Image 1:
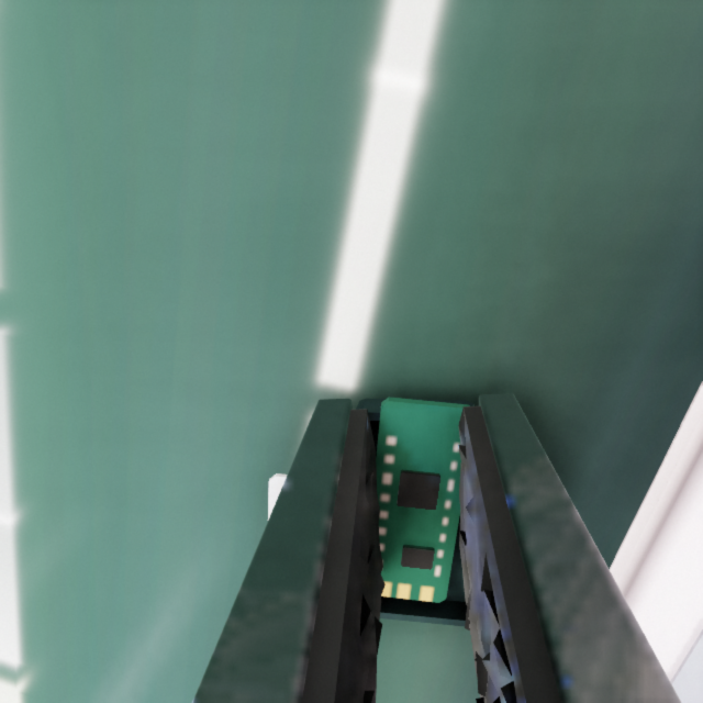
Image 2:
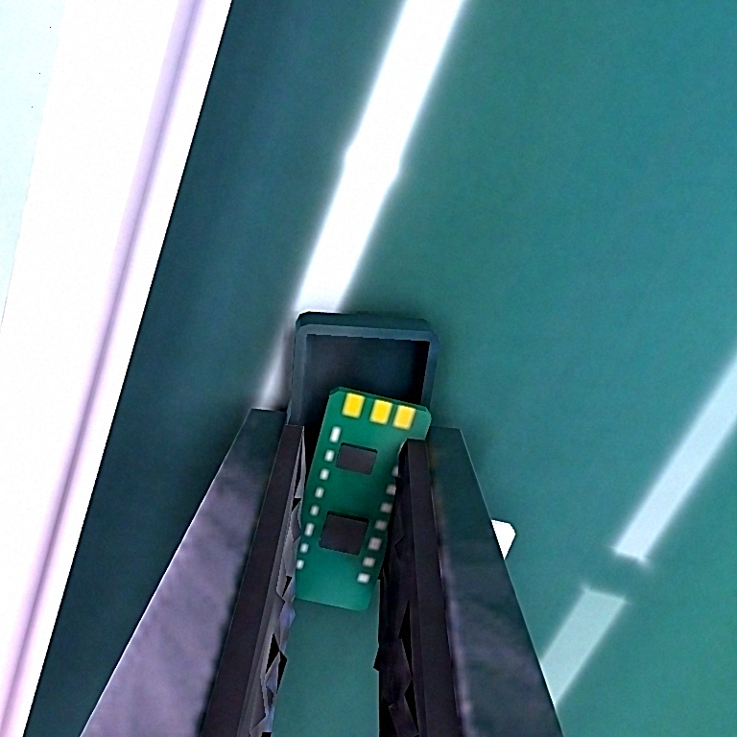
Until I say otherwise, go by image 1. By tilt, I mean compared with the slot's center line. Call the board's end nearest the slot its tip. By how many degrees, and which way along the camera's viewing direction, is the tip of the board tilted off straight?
3° away from the camera

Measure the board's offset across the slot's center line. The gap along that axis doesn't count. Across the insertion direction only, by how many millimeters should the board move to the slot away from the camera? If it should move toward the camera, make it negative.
+4.5 mm

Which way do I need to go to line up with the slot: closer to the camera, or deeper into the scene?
Deeper into the scene.

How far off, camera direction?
4.5 mm too close to the camera.

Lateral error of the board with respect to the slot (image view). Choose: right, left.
Left

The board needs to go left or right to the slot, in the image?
Right

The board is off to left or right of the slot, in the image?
Left

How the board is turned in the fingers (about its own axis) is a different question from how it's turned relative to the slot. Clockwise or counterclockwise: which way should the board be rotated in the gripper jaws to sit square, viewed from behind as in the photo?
Counterclockwise

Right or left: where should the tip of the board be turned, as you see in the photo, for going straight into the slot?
right

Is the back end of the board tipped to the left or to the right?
right

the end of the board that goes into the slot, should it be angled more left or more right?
right
